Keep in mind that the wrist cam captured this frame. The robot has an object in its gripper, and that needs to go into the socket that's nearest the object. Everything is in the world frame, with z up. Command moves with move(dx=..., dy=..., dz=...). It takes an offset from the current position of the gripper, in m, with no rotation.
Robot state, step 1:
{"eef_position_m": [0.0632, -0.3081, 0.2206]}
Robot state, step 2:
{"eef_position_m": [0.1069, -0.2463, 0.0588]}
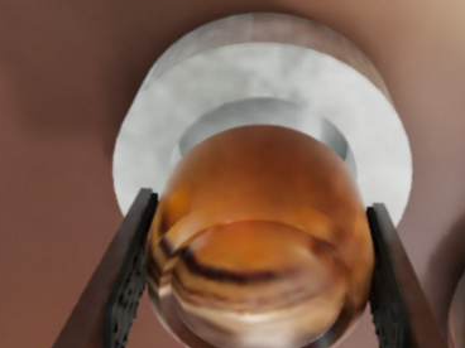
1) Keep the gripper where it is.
move(dx=0.0000, dy=0.0000, dz=0.0000)
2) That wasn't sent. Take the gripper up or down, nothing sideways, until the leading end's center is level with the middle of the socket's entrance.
move(dx=0.0000, dy=0.0000, dz=-0.0202)
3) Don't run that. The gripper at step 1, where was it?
[0.0632, -0.3081, 0.2206]
